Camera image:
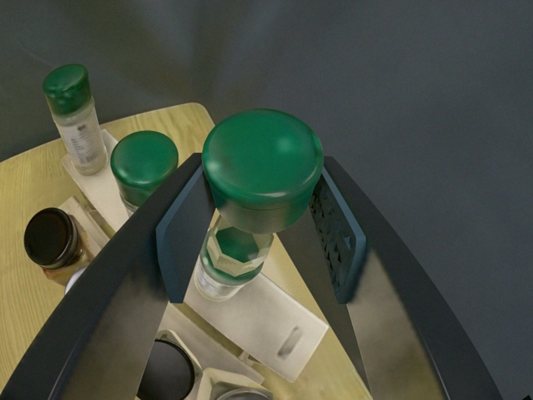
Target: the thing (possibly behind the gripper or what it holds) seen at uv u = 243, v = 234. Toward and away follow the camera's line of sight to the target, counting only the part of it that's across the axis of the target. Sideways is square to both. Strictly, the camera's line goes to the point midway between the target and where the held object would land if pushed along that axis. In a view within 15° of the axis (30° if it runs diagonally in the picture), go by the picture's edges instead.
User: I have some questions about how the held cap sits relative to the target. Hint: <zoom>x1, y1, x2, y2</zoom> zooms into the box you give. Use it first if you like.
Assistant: <zoom>180, 100, 390, 310</zoom>
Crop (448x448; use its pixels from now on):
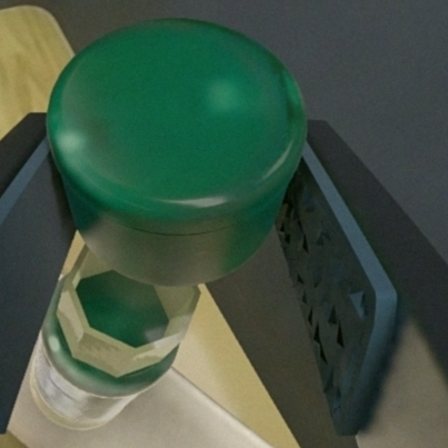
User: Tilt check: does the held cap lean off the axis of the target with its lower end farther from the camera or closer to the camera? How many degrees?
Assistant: Farther, 7 deg
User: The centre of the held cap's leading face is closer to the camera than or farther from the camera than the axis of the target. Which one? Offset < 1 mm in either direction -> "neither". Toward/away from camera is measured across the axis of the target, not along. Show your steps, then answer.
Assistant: Lower end at (174, 191), target at (134, 288)
Gap along the axis ≈ 30.0 mm
Pushed straight on, it lands at (135, 264)
Its miss has a component of 20.4 px farther from the camera
Scale that way ≈ 4.28 px/mm
Offset = 20.4 / 4.28 = 4.8 mm
Final answer: Farther
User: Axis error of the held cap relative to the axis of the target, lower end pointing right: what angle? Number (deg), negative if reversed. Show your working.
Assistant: Lower end at (174, 191)
20 mm back along its center line: (177, 113)
If it were straight, that would be at (214, 115)
The difference has a component of 33.6 px left
At about 7.34 px/mm, that's 33.6 / 7.34 = 4.6 mm
Its back end leans asin(4.6 / 20) = 13° that way, so its lower end points right
Final answer: 13
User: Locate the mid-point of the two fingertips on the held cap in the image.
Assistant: (175, 168)
